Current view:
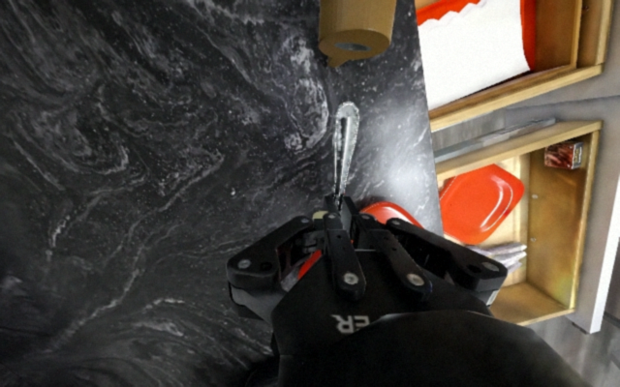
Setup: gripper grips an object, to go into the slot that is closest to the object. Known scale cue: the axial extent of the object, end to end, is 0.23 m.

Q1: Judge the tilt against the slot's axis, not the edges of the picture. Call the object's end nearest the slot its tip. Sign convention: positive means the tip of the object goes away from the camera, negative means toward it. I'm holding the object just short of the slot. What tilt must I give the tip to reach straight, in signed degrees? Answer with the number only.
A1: 3
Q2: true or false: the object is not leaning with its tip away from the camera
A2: true
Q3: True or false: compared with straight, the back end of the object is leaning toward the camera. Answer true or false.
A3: false
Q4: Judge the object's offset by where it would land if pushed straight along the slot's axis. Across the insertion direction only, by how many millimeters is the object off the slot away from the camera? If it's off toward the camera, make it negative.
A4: +2.5 mm
